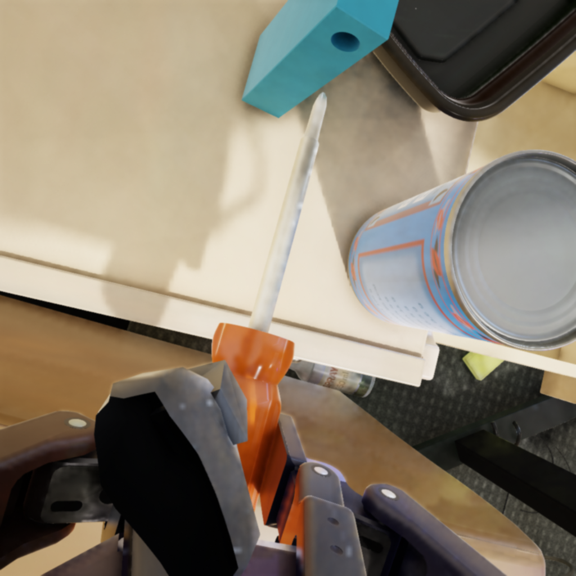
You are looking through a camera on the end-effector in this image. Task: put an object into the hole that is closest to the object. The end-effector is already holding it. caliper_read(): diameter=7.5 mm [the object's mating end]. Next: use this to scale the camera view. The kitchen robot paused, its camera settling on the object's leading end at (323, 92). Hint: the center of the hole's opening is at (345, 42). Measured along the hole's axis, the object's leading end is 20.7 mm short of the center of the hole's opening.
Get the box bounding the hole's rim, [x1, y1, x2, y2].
[330, 31, 359, 51]
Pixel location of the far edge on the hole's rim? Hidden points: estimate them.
(342, 51)
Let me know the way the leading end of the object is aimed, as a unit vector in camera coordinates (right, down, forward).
[0.25, -0.95, 0.20]
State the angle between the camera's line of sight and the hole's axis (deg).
57°
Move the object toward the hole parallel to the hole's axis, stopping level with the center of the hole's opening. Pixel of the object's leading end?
(336, 44)
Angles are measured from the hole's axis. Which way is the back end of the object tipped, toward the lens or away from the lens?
Toward the lens
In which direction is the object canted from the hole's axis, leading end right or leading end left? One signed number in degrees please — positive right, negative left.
0
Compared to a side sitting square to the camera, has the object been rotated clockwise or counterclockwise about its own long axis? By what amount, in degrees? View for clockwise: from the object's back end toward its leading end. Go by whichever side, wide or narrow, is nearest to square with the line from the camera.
Clockwise, 11°
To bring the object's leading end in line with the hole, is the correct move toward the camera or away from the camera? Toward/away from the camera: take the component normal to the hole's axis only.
Toward
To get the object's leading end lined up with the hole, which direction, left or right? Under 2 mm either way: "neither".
Right
